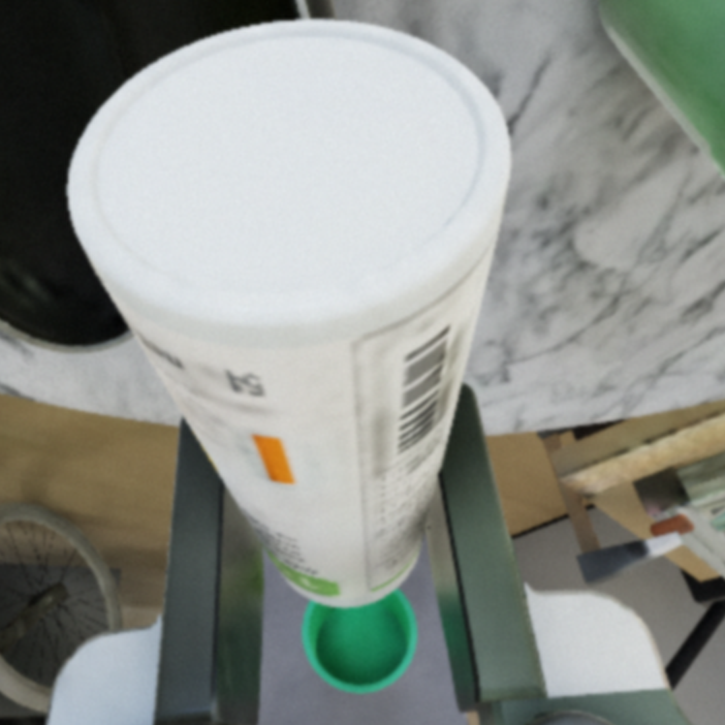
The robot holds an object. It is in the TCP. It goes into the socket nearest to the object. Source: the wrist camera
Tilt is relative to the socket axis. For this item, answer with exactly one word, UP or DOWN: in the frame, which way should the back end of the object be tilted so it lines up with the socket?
UP
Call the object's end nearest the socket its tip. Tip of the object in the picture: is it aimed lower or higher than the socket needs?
higher
